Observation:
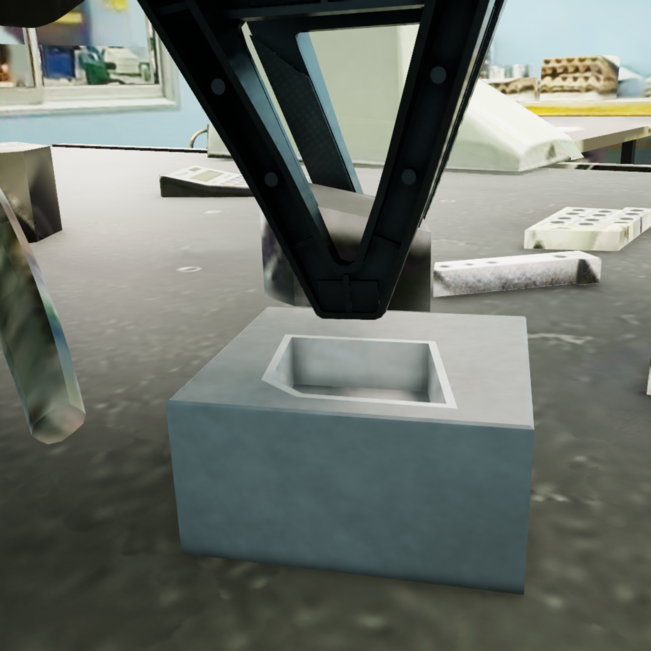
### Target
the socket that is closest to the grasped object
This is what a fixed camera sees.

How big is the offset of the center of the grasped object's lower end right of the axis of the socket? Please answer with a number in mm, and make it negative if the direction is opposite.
-2.0
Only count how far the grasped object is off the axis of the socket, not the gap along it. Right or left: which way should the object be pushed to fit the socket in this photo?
It should be pushed to the right.
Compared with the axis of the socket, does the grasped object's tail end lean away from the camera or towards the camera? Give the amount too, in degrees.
0°
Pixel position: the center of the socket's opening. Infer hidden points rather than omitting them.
(359, 366)
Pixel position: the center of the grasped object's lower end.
(348, 287)
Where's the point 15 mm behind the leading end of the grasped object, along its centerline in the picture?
(347, 221)
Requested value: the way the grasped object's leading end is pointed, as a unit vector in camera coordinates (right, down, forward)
[0.03, 0.95, 0.31]
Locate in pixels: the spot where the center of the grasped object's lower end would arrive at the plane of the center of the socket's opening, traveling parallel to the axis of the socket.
(350, 365)
